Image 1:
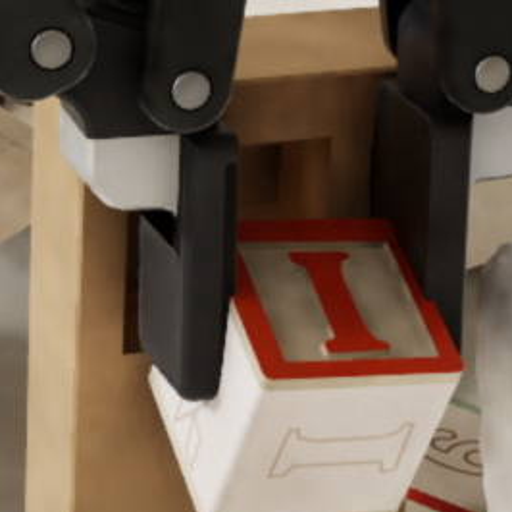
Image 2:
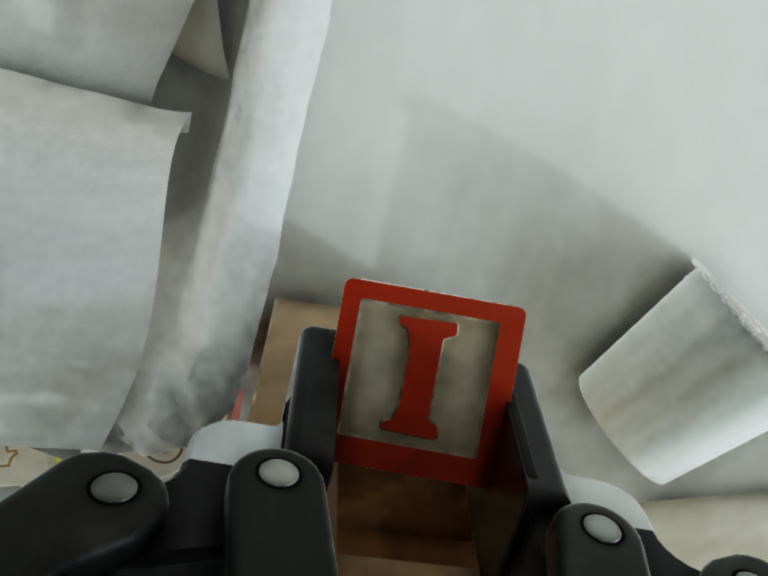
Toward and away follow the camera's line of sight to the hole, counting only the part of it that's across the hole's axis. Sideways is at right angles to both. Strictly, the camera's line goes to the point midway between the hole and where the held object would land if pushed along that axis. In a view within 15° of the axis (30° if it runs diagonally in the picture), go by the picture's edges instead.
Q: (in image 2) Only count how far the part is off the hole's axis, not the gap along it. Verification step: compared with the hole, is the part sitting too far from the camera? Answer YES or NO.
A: YES
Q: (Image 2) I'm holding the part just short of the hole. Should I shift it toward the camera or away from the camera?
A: I should shift it toward the camera.
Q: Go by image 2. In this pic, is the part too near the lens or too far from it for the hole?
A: Too far
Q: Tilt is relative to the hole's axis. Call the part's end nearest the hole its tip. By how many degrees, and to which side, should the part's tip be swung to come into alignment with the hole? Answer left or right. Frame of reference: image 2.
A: 1.9 degrees, left
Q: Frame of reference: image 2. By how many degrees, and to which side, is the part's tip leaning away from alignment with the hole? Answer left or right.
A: 1.9 degrees, right
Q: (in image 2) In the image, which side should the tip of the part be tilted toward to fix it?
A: Left
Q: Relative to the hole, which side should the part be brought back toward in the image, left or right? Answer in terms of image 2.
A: Right
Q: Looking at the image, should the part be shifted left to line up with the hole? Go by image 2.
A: No
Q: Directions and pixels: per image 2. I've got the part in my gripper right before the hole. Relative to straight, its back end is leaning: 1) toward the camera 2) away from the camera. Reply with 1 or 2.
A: 2
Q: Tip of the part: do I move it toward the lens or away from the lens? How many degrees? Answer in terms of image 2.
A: Away from the lens, 18.3°
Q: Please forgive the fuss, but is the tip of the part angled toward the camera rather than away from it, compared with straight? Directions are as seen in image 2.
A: Yes
